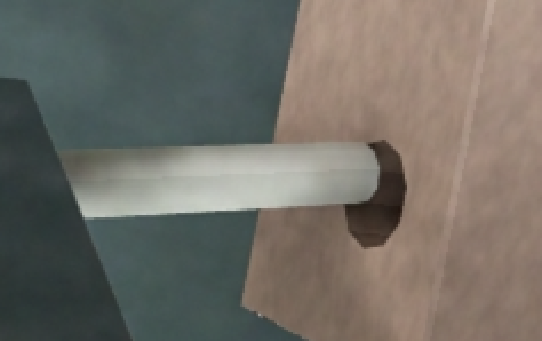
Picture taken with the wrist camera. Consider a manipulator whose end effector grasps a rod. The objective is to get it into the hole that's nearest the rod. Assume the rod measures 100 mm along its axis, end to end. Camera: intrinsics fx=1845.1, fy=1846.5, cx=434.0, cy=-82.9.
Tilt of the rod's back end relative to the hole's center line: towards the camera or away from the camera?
towards
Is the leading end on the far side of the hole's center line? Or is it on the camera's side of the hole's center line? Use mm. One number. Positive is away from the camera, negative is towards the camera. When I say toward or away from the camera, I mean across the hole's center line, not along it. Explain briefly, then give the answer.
Leading end at [359, 172], hole at [374, 194]
Gap along the axis ≈ 0.7 mm
Pushed straight in, it lands at [366, 173]
Its miss has a component of 10.9 px away from the camera
Scale that way ≈ 6.38 px/mm
Offset = 10.9 / 6.38 = 1.7 mm
So: 1.7
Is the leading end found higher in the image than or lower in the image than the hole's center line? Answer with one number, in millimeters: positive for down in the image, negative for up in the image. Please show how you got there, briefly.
Leading end at [359, 172], hole at [374, 194]
Gap along the axis ≈ 0.7 mm
Pushed straight in, it lands at [366, 173]
Its miss has a component of 20.0 px up in the image
Scale that way ≈ 11.69 px/mm
Offset = 20.0 / 11.69 = 1.7 mm
So: -1.7
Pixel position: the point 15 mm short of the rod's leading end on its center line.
[217, 178]
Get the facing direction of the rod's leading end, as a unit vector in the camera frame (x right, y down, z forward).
[0.74, 0.06, 0.67]
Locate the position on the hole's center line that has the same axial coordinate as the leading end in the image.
[367, 193]
